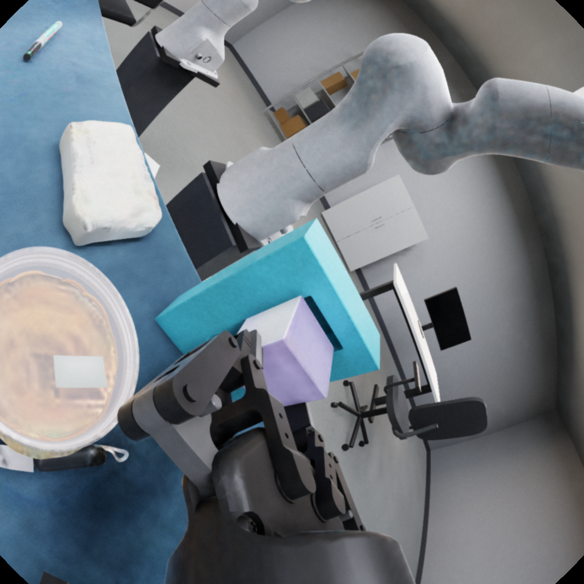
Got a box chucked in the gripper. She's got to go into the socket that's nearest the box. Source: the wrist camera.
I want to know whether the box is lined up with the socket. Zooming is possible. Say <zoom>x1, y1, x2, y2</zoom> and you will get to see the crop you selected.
<zoom>210, 230, 380, 400</zoom>
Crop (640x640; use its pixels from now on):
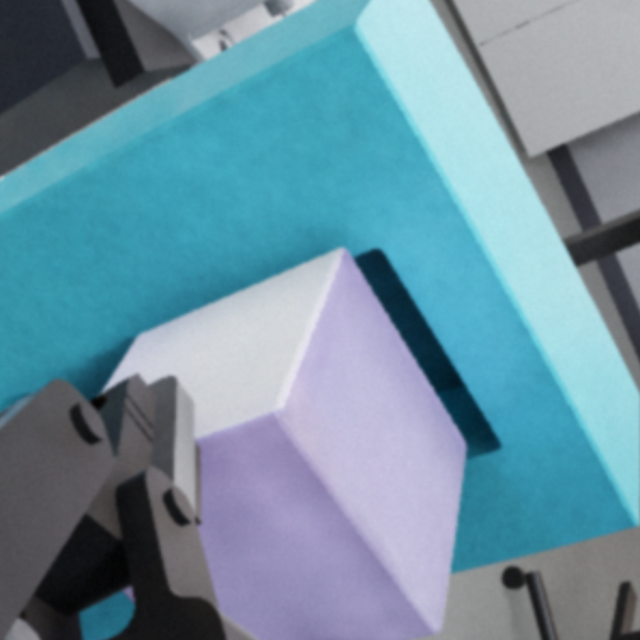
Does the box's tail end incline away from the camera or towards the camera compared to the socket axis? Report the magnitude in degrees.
towards, 2.4°
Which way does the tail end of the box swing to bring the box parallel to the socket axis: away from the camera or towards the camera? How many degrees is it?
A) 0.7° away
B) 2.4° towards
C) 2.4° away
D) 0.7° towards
C
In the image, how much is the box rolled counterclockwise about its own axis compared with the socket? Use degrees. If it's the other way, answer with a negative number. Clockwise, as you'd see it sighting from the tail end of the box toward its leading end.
-0.2
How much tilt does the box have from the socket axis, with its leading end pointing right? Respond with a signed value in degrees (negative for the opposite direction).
-1.8
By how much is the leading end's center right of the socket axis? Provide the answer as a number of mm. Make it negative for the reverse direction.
-7
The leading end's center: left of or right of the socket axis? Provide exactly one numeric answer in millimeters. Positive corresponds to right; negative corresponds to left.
-7
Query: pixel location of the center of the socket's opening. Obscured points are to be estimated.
(335, 390)
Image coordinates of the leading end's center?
(301, 388)
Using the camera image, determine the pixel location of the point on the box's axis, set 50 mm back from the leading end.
(235, 566)
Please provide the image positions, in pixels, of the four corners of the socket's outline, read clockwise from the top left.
(169, 331), (380, 246), (504, 448), (299, 505)
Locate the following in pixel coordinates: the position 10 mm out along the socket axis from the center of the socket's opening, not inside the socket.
(323, 422)
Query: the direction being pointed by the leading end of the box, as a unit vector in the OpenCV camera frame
[0.21, -0.47, 0.86]
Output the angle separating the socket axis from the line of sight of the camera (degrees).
41.0°
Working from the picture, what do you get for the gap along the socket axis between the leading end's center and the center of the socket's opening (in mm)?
2 mm
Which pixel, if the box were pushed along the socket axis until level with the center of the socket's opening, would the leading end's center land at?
(304, 381)
